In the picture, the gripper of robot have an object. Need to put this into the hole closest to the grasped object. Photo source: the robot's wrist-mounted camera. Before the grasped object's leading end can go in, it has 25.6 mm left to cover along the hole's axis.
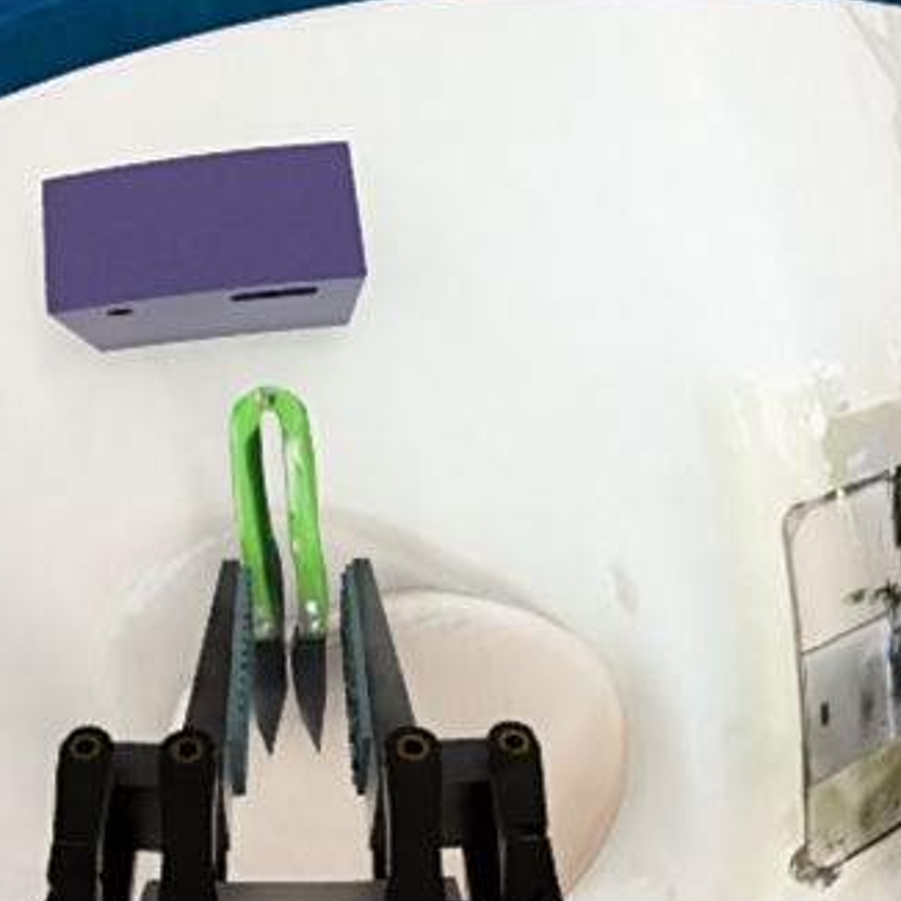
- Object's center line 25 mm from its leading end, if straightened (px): (273, 477)
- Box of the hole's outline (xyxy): [230, 286, 317, 301]
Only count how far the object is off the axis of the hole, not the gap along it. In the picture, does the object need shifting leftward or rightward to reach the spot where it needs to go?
It needs shifting rightward.
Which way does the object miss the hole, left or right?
left
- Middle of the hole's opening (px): (273, 294)
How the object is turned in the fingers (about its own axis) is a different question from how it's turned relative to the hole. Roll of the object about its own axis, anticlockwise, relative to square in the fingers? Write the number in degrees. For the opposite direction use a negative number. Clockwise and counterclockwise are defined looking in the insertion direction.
-2.0
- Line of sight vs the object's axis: 82.2°
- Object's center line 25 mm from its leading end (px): (273, 477)
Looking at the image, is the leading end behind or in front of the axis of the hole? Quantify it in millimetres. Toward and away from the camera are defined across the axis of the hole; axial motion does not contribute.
Can't tell exactly from this view: somewhere between 4.0 mm in front and 9.0 mm behind. I'd look again from closer, or from another side.
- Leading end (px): (264, 387)
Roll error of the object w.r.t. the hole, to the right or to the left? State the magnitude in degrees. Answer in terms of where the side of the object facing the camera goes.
1.8° right
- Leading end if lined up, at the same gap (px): (283, 384)
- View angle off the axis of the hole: 74.8°
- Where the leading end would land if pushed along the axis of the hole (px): (255, 298)
